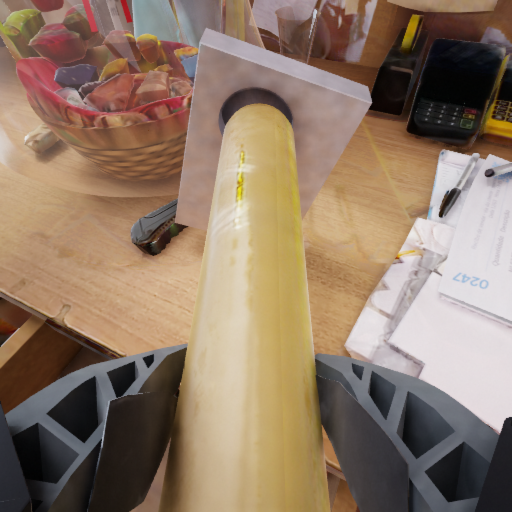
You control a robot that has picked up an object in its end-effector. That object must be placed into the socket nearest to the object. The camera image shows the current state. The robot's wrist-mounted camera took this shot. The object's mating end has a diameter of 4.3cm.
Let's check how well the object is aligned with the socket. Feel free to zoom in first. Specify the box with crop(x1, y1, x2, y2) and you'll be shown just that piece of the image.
crop(100, 60, 410, 370)
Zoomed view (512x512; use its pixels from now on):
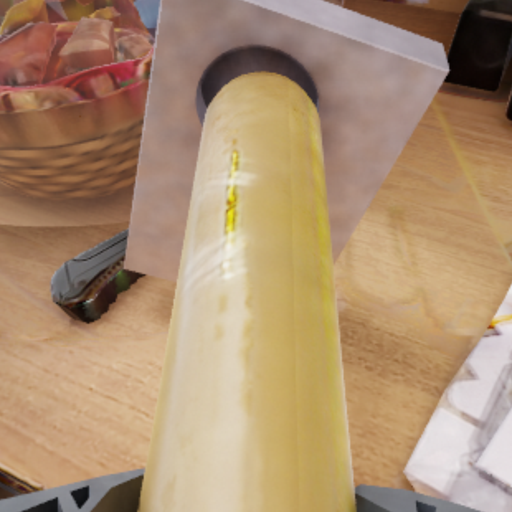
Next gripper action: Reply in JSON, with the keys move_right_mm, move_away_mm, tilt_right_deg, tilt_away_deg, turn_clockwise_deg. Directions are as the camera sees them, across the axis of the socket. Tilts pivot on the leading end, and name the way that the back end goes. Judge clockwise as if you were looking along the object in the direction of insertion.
{"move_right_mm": -2.9, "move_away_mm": -2.8, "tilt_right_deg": -3, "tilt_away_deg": 2, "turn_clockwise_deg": 0}
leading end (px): (262, 125)
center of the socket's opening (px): (257, 108)
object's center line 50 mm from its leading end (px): (258, 209)
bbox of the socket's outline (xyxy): [196, 44, 318, 160]
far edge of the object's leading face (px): (255, 171)
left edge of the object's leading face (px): (208, 118)
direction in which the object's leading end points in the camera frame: [0.03, -0.77, 0.64]
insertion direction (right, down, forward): [0.08, -0.79, 0.61]
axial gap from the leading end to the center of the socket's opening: 6.5 mm
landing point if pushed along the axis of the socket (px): (263, 115)
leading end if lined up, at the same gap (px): (255, 117)
